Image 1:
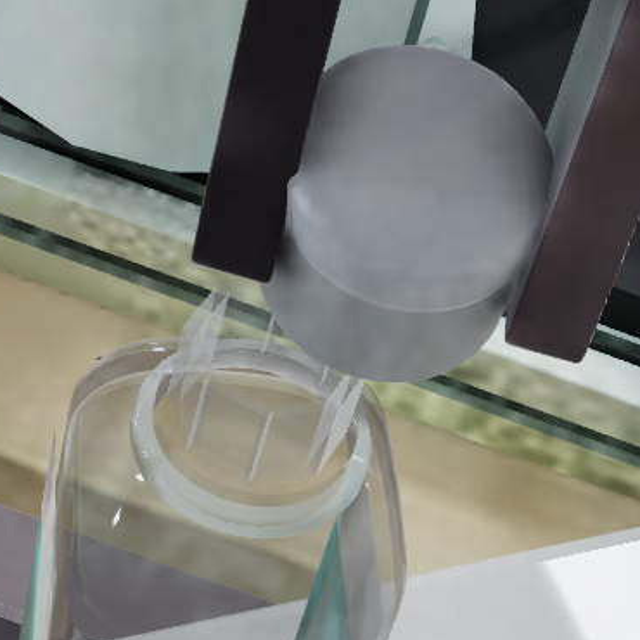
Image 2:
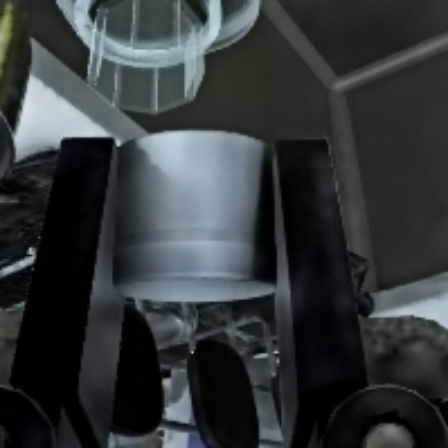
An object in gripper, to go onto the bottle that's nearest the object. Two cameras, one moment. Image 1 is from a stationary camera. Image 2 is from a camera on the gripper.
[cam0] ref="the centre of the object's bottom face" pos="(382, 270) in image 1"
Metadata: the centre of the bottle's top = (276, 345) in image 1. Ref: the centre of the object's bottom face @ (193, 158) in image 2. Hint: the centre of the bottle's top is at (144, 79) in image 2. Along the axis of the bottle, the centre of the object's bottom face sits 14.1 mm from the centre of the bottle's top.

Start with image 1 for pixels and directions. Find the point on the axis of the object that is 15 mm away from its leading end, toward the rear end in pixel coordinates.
(414, 183)
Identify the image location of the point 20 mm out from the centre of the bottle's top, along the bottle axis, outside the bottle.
(318, 196)
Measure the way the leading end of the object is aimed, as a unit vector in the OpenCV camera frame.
[-0.19, 0.45, 0.87]
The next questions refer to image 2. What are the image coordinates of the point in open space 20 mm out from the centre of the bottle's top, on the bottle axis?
(137, 192)
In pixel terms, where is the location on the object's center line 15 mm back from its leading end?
(193, 263)
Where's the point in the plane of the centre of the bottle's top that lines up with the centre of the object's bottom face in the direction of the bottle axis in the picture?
(193, 81)
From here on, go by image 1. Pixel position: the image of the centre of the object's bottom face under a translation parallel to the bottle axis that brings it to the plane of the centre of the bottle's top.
(350, 371)
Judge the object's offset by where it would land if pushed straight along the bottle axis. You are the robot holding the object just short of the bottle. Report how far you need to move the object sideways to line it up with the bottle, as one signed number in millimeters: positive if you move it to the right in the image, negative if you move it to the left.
-7.4 mm
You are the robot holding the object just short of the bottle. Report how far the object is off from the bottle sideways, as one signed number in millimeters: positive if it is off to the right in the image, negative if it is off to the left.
+7.4 mm
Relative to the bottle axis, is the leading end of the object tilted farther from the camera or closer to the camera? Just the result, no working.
farther
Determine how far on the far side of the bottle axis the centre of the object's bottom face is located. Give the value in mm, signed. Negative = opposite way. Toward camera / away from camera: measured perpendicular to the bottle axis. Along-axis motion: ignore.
-0.5
